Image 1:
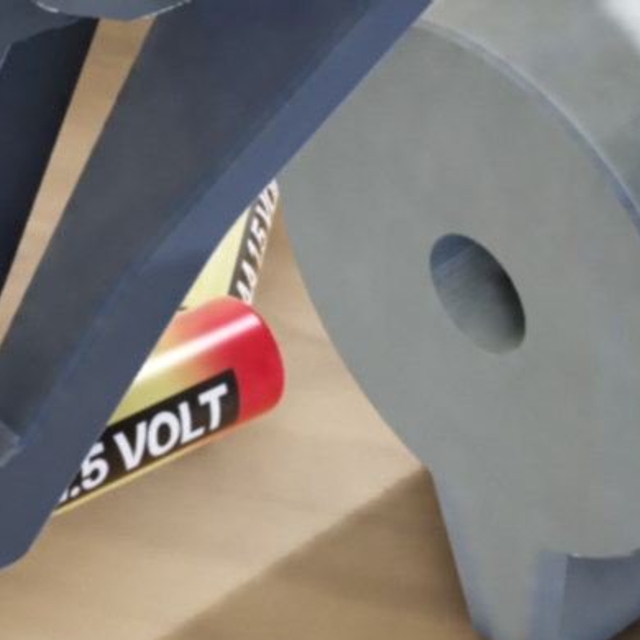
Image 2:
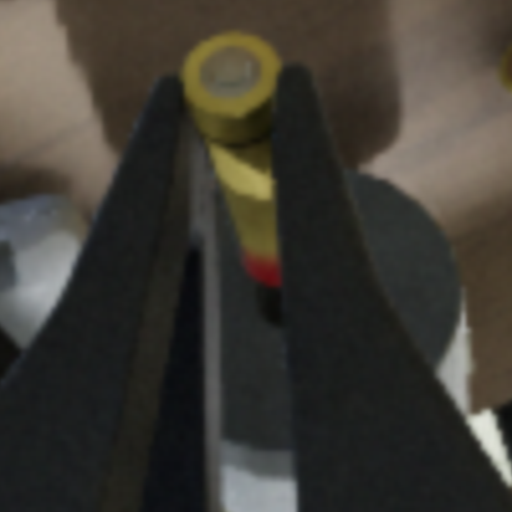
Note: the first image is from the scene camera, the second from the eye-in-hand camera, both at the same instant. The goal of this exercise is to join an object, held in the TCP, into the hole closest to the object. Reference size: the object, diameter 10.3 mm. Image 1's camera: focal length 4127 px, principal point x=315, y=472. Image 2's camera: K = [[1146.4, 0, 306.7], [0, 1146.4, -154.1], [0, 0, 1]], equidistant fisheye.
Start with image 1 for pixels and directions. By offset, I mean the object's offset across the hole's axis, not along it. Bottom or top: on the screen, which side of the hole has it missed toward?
top
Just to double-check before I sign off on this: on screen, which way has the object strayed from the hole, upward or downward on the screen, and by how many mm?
Upward, 6.2 mm
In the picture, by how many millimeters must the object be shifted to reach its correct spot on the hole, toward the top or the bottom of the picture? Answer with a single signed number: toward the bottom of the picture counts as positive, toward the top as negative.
+6.2 mm
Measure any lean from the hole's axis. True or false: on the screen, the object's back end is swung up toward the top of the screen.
True
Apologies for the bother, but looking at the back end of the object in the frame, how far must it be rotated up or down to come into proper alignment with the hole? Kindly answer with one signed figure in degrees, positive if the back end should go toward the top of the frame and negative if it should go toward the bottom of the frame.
-6°
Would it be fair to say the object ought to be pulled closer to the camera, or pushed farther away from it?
pushed
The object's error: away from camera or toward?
Toward the camera.
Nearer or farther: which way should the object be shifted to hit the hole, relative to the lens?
Farther
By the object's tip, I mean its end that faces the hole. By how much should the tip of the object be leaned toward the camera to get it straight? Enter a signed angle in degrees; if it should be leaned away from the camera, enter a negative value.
5°
